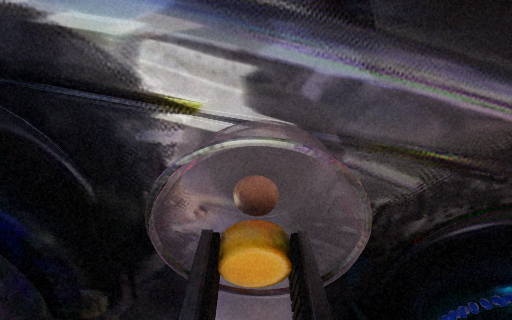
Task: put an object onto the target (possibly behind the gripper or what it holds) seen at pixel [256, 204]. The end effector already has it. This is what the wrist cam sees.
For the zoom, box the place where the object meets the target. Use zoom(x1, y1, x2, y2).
zoom(170, 150, 320, 300)
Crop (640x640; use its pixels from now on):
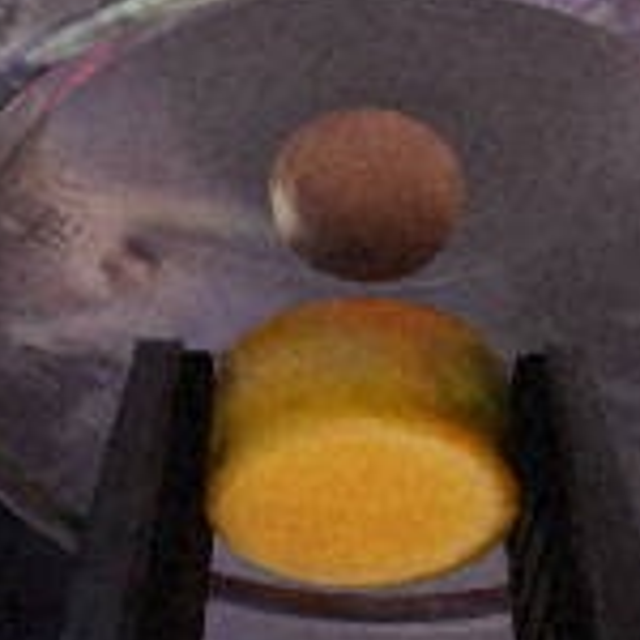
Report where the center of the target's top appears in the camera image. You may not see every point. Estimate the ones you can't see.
(368, 233)
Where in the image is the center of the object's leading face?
(362, 388)
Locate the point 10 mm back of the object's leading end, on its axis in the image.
(360, 472)
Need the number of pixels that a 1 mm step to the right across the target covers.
8.3
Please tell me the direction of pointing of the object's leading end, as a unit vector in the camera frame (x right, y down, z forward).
[0.02, -0.58, 0.82]
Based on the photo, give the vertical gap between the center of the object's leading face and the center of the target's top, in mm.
17.0
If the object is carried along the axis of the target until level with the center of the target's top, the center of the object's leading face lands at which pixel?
(366, 275)
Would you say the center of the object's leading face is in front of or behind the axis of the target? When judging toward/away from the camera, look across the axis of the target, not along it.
behind
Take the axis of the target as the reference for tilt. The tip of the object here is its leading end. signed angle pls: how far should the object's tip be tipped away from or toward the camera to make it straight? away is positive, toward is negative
+3°
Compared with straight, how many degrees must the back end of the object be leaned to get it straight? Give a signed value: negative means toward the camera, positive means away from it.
-3°
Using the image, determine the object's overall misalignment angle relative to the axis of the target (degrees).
3
